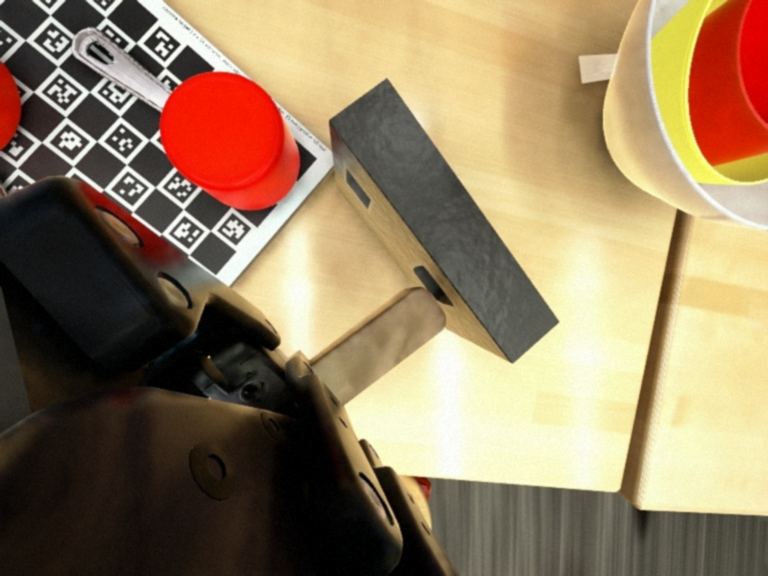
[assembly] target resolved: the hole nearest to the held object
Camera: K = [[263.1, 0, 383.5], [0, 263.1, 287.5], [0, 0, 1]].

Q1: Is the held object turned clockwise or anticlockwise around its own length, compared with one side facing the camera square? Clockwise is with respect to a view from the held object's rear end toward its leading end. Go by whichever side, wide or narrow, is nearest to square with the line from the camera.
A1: clockwise
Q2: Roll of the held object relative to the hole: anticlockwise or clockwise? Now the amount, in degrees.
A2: clockwise, 2°
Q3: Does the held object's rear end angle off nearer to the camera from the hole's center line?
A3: yes
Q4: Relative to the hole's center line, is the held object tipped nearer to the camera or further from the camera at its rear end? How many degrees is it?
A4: nearer, 14°
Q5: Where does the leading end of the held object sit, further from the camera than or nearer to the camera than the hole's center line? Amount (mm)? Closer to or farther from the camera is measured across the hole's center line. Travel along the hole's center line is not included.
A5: Hard to tell from this view: probably between 10.0 mm nearer and 1.0 mm further. I'd look again from closer, or from another side.
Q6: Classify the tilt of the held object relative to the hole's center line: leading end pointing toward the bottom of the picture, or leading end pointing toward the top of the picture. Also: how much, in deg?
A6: down, 1°
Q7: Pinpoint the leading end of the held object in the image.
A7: (426, 302)
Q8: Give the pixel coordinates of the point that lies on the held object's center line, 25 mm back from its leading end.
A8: (391, 331)
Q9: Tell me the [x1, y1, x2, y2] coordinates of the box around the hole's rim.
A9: [413, 265, 453, 306]
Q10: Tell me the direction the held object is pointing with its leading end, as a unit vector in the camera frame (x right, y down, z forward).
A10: [0.76, -0.57, 0.31]
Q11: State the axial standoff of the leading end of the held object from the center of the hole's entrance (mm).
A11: 8.8 mm
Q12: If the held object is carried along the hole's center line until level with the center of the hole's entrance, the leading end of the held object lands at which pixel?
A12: (439, 291)
